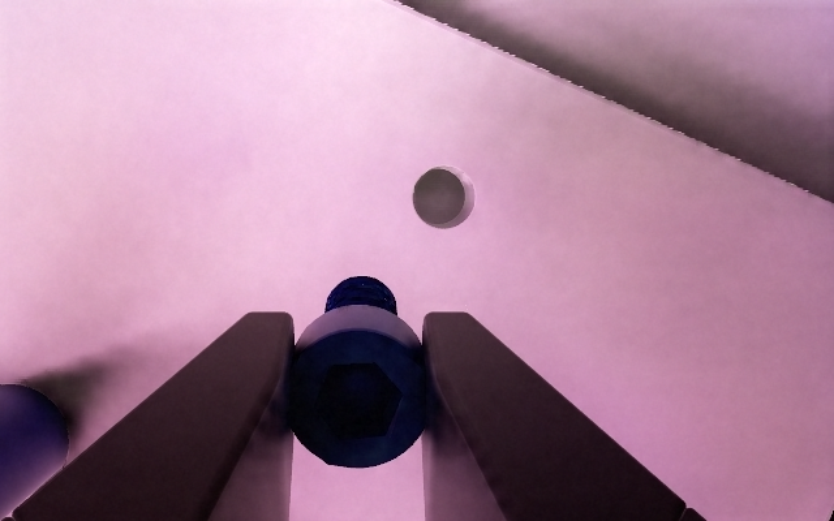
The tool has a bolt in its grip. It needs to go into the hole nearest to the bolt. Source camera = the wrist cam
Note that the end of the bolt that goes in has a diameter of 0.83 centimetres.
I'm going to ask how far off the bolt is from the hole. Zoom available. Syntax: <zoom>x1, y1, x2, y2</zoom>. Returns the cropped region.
<zoom>140, 90, 520, 470</zoom>
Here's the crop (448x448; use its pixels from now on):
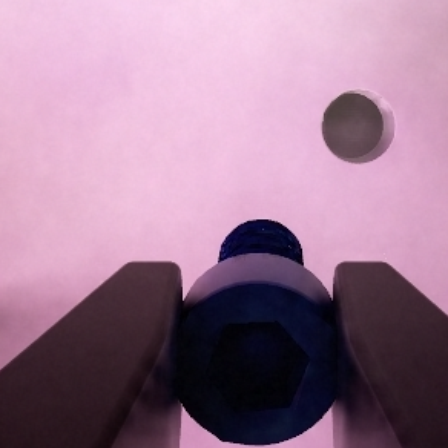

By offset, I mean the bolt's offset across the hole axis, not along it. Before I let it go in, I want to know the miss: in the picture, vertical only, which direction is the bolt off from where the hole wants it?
Down

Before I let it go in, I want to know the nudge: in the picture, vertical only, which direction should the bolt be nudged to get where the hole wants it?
Up

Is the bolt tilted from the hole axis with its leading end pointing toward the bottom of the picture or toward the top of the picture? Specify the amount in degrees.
Up, 8.1 deg

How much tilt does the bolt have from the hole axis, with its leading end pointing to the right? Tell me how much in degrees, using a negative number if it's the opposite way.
0.3

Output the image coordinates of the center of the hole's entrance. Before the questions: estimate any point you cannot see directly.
(358, 126)

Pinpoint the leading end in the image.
(261, 257)

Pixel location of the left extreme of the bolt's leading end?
(218, 258)

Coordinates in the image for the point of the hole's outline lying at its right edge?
(394, 126)

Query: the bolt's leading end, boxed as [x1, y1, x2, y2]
[219, 217, 302, 297]

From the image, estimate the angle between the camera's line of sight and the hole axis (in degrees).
4.4 deg

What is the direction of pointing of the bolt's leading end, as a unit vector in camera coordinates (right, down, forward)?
[-0.04, -0.22, 0.97]

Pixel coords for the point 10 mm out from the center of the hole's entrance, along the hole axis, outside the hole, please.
(365, 127)

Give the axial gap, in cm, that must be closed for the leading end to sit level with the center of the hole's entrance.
Can't tell exactly when looking along the axis: roughly 2.50 to 3.90 cm. A look from the side would settle it.

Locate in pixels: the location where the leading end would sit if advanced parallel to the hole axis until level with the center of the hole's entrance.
(264, 228)

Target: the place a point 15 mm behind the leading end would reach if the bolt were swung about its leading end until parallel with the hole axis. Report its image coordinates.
(258, 281)
